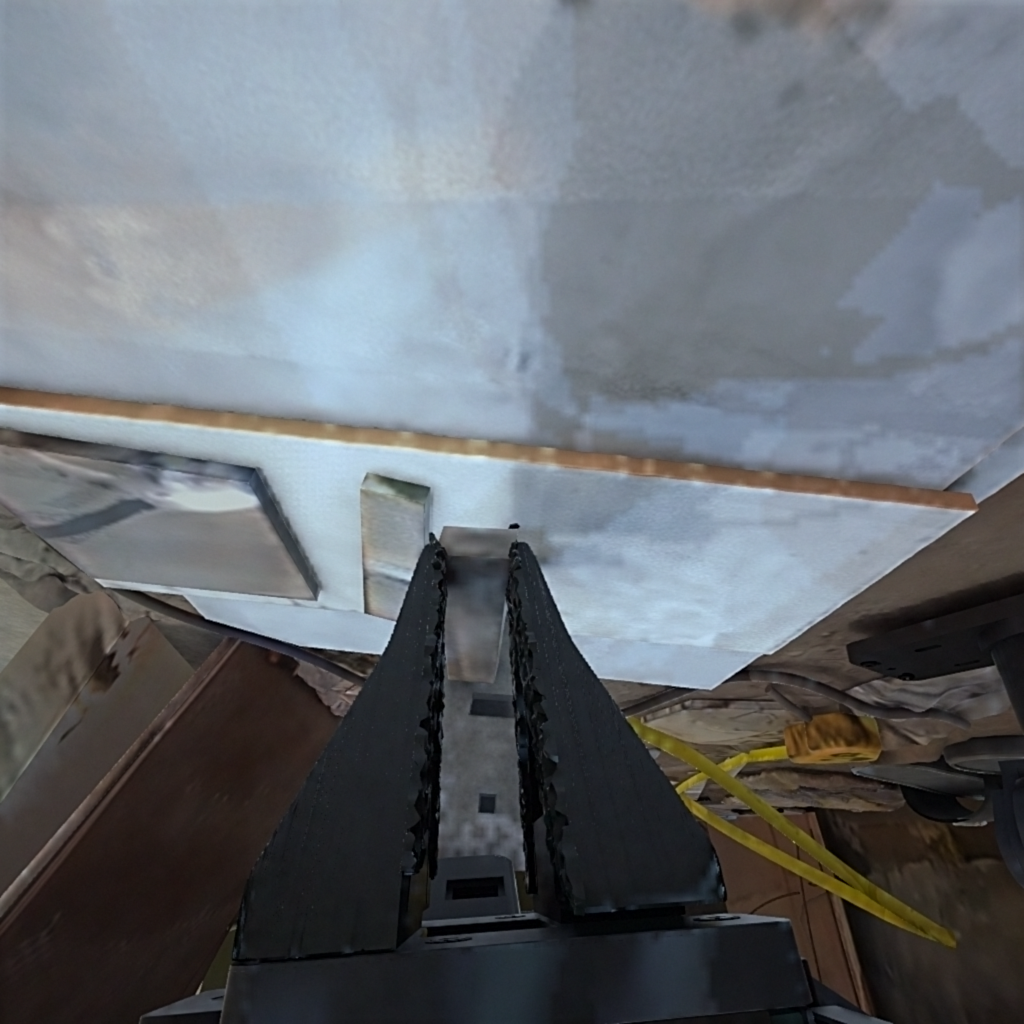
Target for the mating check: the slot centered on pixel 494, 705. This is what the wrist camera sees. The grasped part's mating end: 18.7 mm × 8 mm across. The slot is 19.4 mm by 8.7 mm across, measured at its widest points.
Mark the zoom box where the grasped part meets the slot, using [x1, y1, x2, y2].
[360, 560, 540, 740]
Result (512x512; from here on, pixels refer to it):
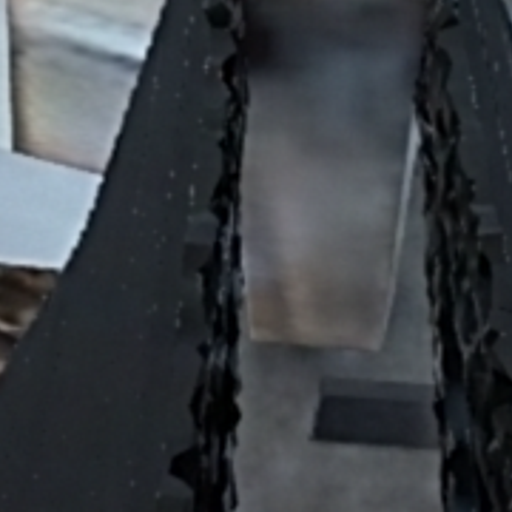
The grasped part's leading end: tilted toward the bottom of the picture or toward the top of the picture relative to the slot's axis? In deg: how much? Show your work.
Leading end at [322, 319]
50 mm back along its center line: [324, 190]
If it were straight, that would be at [329, 186]
The difference has a component of 4.6 px toward the bottom of the picture
At about 8.62 px/mm, that's 4.6 / 8.62 = 0.5 mm
Its tail end leans asin(0.5 / 50) = 1° that way, so its leading end points toward the top of the picture
Final answer: 1° up
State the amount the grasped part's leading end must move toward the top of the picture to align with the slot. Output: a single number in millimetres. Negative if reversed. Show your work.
Leading end at [322, 319], slot at [381, 413]
Gap along the axis ≈ 4.7 mm
Pushed straight in, it lands at [321, 329]
Its miss has a component of 82.8 px toward the top of the picture
Scale that way ≈ 7.35 px/mm
Offset = 82.8 / 7.35 = 11.3 mm
Final answer: -11.3
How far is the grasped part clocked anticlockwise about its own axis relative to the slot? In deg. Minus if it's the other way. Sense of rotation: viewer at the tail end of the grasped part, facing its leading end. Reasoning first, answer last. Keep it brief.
Across its leading end, its midline runs from [255, 311] to [389, 327]
Matched to the slot, that would run from [254, 314] to [390, 324]
So it's rolled about 3° clockwise
Final answer: -3
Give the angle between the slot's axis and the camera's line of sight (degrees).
14
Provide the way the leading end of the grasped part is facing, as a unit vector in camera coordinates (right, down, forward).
[-0.06, 0.53, 0.85]
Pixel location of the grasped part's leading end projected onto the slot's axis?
[383, 404]
